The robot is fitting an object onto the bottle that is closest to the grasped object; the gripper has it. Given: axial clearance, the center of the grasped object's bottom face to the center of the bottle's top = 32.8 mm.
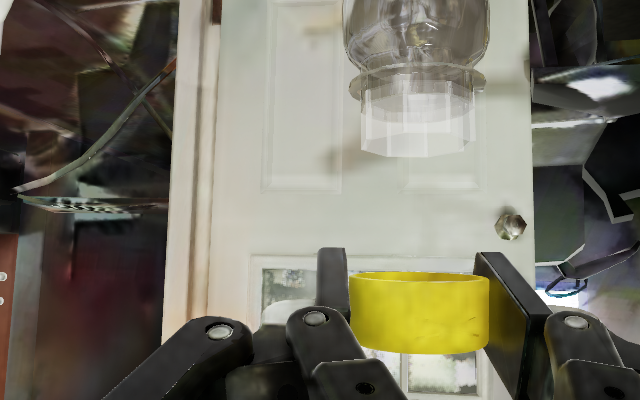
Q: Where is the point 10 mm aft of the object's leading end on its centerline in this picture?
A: (417, 316)
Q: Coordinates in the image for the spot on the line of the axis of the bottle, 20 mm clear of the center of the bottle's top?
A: (417, 224)
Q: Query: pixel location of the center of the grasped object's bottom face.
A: (417, 276)
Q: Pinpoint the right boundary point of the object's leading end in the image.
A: (489, 277)
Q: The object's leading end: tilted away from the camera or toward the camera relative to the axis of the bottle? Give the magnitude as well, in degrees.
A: 6° toward
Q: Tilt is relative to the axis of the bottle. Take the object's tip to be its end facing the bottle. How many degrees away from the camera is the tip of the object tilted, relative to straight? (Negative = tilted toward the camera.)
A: -6°
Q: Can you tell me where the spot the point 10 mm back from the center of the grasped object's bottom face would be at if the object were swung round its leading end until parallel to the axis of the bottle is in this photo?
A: (418, 317)
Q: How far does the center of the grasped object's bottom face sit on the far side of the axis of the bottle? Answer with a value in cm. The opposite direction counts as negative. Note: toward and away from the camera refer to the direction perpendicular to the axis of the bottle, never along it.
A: +0.16
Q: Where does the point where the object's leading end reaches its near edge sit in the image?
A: (417, 281)
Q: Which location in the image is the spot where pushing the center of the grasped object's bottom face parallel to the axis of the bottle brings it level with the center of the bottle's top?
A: (417, 147)
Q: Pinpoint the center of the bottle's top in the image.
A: (416, 146)
